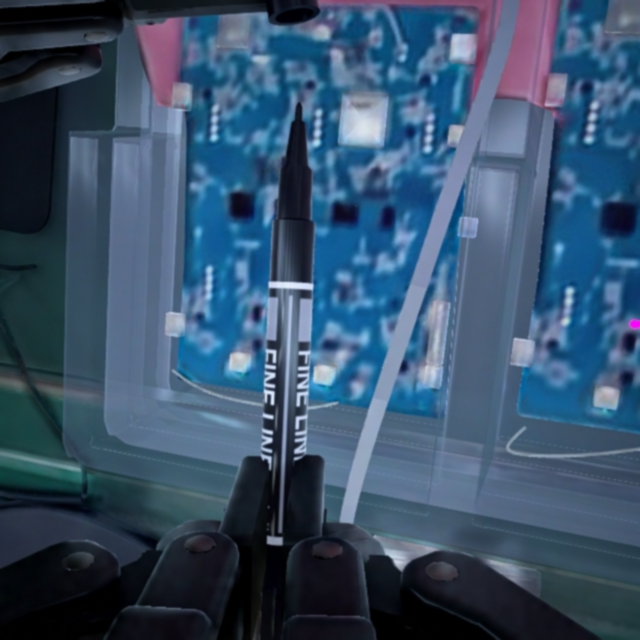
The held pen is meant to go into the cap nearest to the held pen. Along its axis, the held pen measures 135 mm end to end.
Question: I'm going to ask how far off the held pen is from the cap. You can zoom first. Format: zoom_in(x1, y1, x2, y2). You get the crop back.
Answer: zoom_in(100, 0, 440, 340)
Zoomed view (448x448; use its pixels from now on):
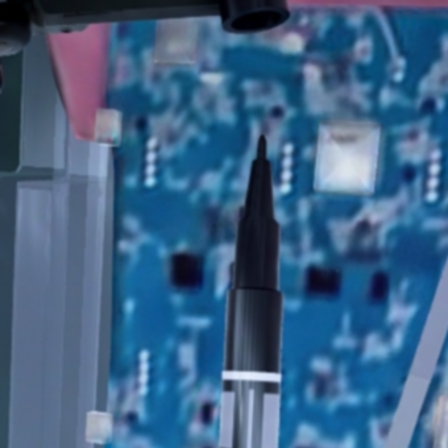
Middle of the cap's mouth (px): (256, 20)
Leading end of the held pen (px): (262, 135)
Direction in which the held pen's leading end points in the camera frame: [0.05, -1.00, -0.02]
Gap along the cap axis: 16 mm
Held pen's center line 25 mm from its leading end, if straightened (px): (286, 283)
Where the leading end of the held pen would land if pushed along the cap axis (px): (247, 40)
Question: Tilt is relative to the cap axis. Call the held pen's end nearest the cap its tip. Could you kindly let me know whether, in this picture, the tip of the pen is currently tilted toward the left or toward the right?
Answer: The tip is tilted toward the right.
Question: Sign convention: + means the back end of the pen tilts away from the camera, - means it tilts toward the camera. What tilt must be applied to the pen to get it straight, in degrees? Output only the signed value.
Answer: +4
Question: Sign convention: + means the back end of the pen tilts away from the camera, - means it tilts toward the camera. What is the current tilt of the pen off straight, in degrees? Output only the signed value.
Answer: -4
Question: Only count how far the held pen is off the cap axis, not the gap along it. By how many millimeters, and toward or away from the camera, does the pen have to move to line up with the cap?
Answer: 9 mm toward the camera.
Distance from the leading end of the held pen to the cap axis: 9 mm
